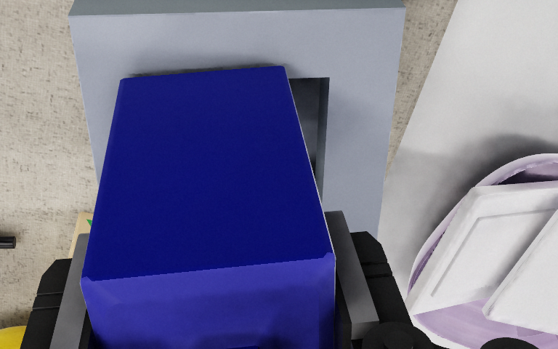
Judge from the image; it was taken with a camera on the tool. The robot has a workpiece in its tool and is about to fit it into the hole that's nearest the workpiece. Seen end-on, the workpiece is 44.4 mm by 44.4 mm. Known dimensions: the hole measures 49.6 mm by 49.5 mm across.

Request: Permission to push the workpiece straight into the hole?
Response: Not yet. Twist the workpiece 3° clockwise, as seen from its back end. Move the workpiece 9.4 mm to the right and 7.8 mm further from the camera. Then slide it straight in.
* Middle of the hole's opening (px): (243, 154)
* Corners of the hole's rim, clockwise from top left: (151, 82), (330, 76), (322, 215), (167, 223)
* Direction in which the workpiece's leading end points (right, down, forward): [-0.11, -0.56, 0.82]
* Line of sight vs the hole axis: 33°
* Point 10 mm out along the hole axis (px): (245, 173)
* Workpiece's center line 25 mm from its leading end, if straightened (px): (211, 192)
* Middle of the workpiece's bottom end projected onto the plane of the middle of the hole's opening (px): (210, 133)
